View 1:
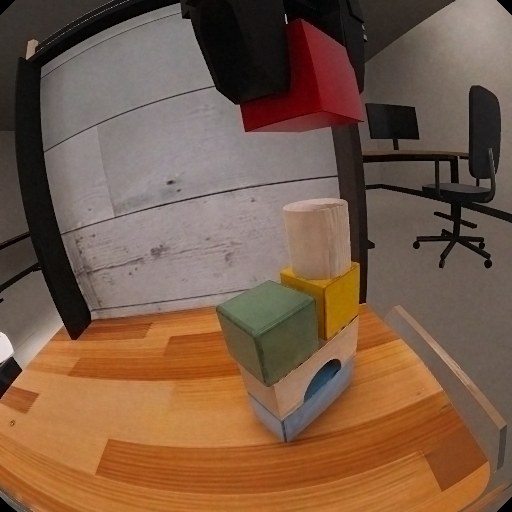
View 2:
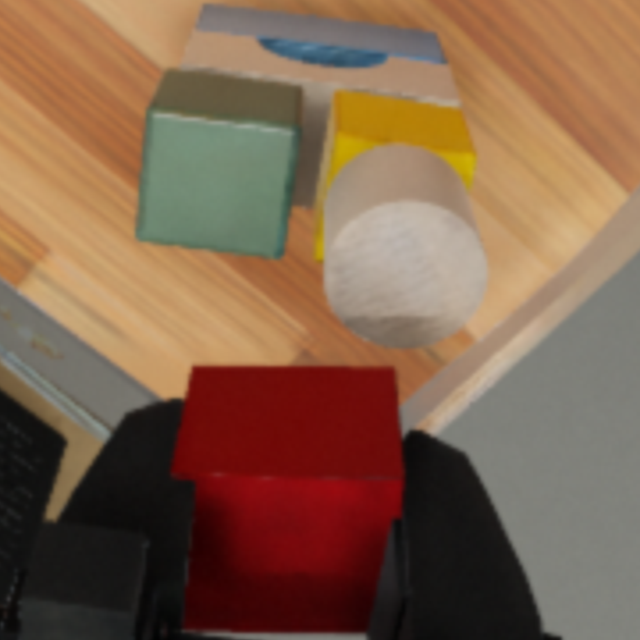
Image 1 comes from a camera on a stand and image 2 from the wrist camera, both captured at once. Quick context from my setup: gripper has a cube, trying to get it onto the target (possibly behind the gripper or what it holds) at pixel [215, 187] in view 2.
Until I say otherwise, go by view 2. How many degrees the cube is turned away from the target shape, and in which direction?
7.7° counterclockwise

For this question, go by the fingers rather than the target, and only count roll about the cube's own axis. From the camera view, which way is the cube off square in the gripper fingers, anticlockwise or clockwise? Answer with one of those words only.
anticlockwise

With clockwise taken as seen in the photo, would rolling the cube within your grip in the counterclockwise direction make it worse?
Yes

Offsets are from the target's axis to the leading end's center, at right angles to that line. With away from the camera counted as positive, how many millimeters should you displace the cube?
-16 mm

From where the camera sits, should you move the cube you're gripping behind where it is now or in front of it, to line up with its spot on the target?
In front

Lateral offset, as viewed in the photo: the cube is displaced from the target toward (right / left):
Right

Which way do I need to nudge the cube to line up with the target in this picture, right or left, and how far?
Left, 18 mm
